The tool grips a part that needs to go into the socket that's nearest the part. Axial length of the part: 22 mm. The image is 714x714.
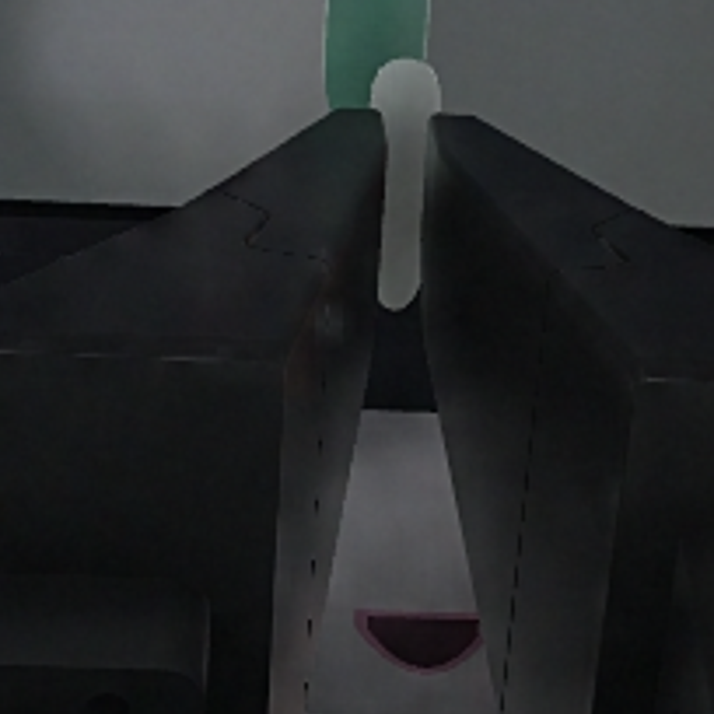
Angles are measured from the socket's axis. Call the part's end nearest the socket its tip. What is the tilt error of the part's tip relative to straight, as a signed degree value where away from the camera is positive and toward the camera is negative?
-16°

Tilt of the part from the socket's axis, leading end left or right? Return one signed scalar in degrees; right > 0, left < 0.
1

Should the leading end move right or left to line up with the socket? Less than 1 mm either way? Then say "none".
Right

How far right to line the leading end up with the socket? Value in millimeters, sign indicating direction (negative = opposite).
4.8

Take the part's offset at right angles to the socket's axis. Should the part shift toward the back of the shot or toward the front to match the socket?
Toward the front
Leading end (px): (394, 307)
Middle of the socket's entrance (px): (424, 642)
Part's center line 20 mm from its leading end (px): (406, 81)
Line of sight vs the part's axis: 70°
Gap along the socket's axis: 33.1 mm
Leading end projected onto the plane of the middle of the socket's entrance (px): (374, 602)
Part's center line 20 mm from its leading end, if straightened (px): (407, 107)
